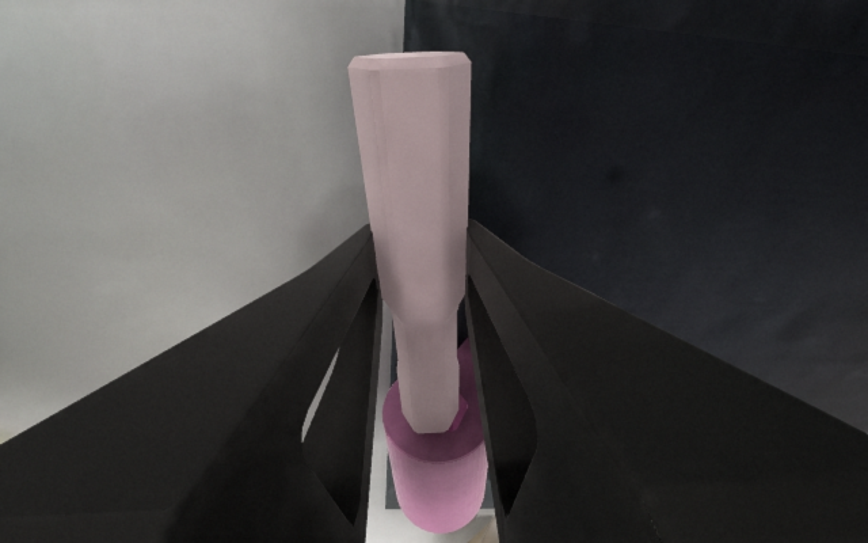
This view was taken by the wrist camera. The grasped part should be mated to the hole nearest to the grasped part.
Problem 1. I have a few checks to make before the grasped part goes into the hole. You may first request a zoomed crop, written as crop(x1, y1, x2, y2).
crop(260, 170, 560, 470)
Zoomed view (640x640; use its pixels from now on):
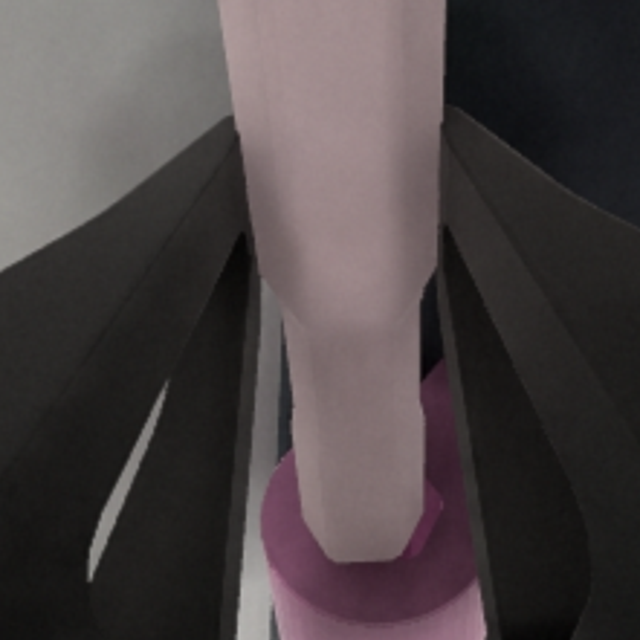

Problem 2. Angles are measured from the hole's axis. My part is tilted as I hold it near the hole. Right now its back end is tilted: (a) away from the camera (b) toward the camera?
a

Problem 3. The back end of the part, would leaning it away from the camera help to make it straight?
No

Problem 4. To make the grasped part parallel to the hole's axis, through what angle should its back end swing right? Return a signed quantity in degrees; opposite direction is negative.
0.3

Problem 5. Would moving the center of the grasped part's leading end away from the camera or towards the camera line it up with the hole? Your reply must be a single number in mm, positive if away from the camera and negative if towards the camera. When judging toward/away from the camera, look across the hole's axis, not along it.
3.2

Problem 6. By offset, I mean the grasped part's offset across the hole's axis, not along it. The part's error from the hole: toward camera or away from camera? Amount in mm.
Toward camera, 3.2 mm.

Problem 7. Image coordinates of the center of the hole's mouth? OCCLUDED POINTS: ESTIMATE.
[378, 505]

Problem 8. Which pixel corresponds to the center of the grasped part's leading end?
[363, 515]

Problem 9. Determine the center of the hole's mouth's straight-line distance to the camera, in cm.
13.5 cm

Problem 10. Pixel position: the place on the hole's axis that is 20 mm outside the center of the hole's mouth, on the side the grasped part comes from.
[376, 425]

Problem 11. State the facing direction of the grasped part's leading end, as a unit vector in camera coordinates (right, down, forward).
[0.03, 0.83, 0.55]

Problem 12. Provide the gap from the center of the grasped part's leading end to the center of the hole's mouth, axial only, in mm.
2.2

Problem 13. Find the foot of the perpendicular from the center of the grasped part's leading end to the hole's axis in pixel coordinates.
[378, 497]

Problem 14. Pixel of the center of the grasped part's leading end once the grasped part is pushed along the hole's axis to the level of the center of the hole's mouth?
[363, 523]
